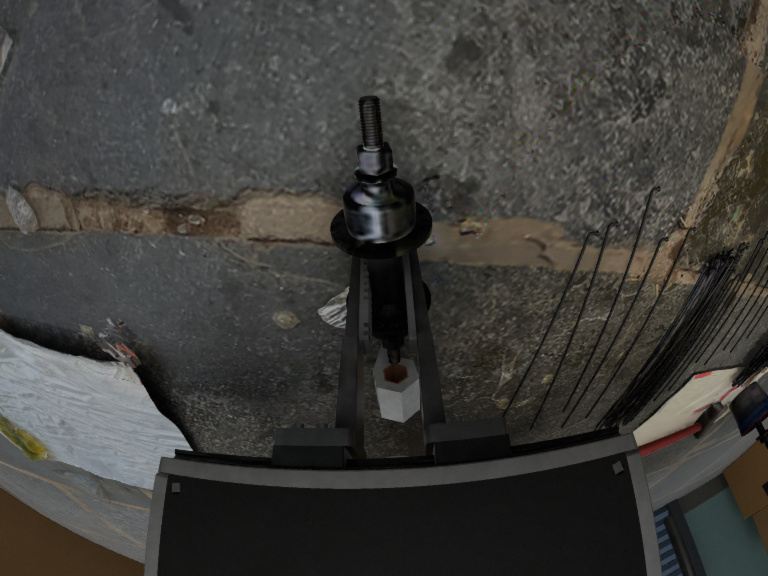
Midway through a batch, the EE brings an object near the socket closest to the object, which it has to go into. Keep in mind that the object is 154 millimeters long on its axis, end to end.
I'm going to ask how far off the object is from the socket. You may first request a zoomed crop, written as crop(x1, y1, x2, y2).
crop(330, 300, 450, 420)
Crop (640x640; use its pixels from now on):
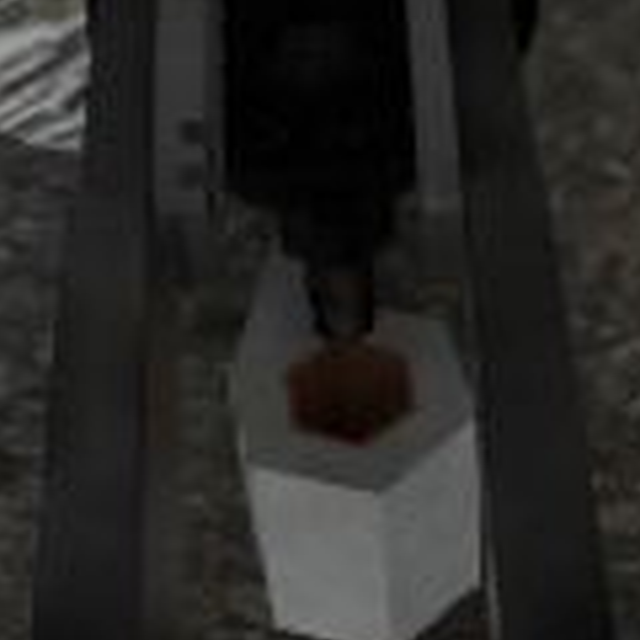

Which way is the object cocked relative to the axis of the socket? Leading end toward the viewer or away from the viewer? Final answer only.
away

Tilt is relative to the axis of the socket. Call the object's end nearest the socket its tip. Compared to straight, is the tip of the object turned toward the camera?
No

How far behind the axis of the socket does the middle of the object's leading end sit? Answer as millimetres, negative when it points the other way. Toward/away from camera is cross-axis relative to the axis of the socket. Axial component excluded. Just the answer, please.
5.1

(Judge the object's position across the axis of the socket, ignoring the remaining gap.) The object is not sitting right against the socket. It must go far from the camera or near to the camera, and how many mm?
Near to the camera, by 5.1 mm.
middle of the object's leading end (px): x=343, y=321
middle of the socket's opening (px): x=349, y=391
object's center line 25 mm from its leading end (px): x=330, y=189
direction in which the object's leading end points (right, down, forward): [0.08, 0.71, 0.70]
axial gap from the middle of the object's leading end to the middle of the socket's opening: 6.7 mm
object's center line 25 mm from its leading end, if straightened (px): x=329, y=172
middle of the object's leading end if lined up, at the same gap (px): x=346, y=356
